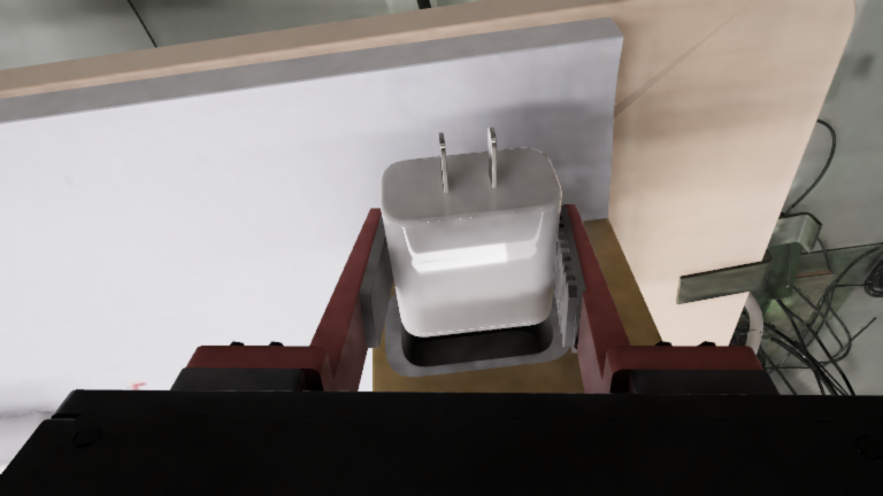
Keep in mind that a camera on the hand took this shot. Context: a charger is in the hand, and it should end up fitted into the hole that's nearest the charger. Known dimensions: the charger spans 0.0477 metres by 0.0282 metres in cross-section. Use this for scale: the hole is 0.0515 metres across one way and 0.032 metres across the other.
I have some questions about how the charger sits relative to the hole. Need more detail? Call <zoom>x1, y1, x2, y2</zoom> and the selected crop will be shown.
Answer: <zoom>260, 126, 630, 496</zoom>
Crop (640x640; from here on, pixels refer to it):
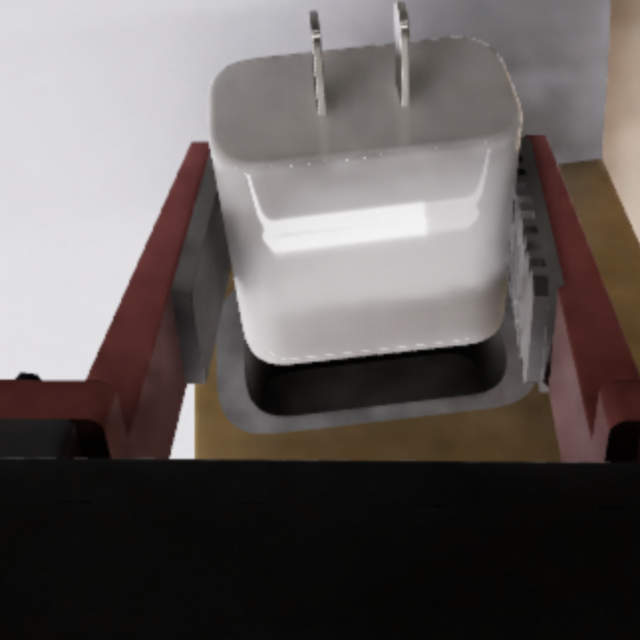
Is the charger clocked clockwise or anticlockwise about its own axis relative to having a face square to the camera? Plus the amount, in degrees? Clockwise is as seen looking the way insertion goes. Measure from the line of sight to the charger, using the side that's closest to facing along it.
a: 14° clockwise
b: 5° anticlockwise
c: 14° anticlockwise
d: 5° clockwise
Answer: b
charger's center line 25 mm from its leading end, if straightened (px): (364, 206)
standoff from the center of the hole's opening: 1.55 cm
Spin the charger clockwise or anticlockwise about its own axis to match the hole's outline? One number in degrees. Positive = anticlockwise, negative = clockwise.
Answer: 0
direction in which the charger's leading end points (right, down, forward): [0.07, 0.72, 0.69]
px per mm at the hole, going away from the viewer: 3.9
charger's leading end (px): (370, 302)
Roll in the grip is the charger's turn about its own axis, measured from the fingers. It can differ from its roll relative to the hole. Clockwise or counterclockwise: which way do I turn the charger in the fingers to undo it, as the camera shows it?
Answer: clockwise
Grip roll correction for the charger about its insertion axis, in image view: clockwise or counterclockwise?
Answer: clockwise
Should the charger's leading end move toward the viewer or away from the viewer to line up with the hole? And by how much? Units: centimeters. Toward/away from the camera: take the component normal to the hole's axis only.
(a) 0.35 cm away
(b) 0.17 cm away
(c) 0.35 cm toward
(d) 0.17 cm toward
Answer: a
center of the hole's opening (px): (371, 339)
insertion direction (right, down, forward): [0.08, 0.71, 0.70]
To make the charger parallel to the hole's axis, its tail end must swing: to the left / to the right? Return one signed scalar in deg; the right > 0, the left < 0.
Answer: -1
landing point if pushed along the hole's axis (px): (373, 353)
